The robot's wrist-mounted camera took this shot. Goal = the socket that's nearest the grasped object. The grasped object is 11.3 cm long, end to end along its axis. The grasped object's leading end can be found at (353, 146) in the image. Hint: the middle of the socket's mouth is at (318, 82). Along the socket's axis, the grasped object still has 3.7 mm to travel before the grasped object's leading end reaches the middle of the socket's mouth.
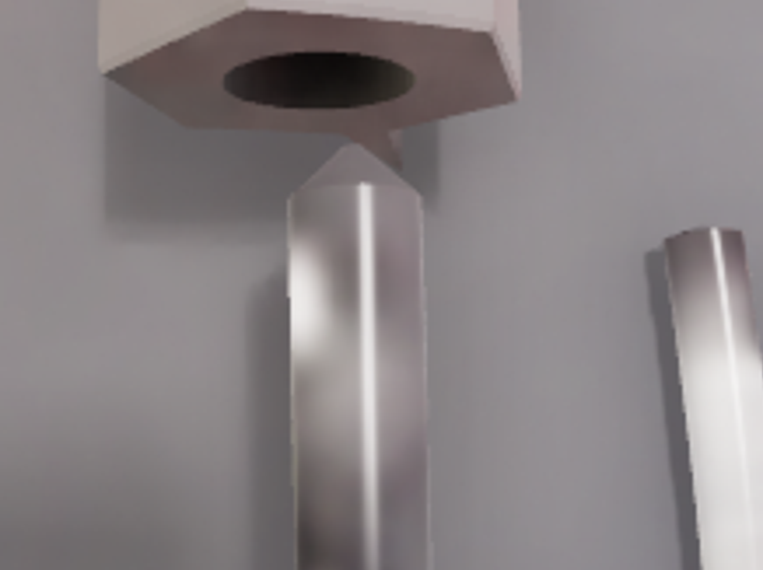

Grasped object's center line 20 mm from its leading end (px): (361, 468)
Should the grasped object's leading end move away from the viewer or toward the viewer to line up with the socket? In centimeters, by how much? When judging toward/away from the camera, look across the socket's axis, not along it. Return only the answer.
Toward, 0.2 cm
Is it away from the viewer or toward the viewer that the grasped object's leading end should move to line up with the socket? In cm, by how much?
Toward, 0.2 cm
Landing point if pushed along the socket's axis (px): (352, 89)
